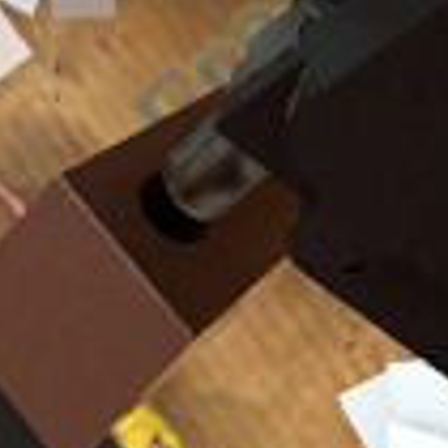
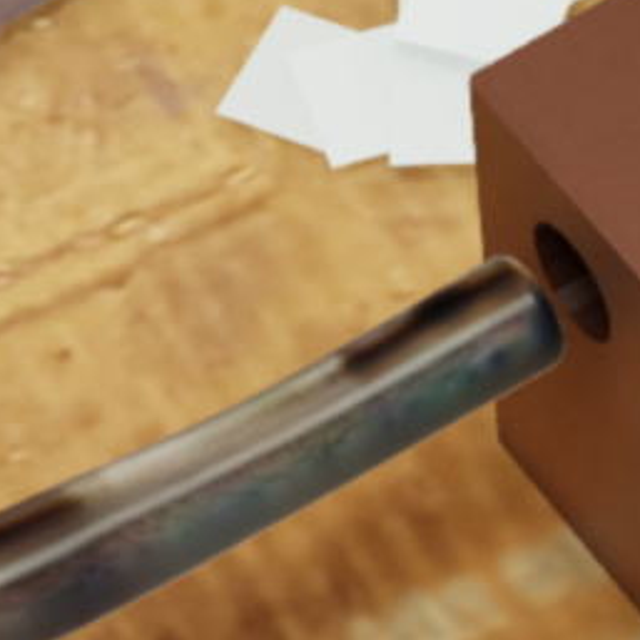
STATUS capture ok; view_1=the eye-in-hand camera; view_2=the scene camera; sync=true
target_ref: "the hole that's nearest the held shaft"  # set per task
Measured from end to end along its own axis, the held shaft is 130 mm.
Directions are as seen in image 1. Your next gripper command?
Tilt the held shaft's back end 4° left, pivoting on its leading end. Then slide it straight in.
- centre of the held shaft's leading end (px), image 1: (189, 192)
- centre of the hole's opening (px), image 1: (176, 206)
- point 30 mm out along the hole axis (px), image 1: (277, 96)
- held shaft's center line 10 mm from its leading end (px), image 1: (224, 158)
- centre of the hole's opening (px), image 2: (572, 282)
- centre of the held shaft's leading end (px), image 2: (545, 301)
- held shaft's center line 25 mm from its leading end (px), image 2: (350, 402)
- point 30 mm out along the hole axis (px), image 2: (346, 414)
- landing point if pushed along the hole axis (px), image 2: (572, 285)
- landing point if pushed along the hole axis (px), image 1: (177, 205)
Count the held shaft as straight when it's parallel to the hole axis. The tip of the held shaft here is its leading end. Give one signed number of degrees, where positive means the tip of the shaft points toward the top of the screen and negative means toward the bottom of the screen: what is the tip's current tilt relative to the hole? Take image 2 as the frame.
-3
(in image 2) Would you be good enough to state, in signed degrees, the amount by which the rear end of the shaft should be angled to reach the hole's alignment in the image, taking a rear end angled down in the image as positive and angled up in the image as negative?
+3°
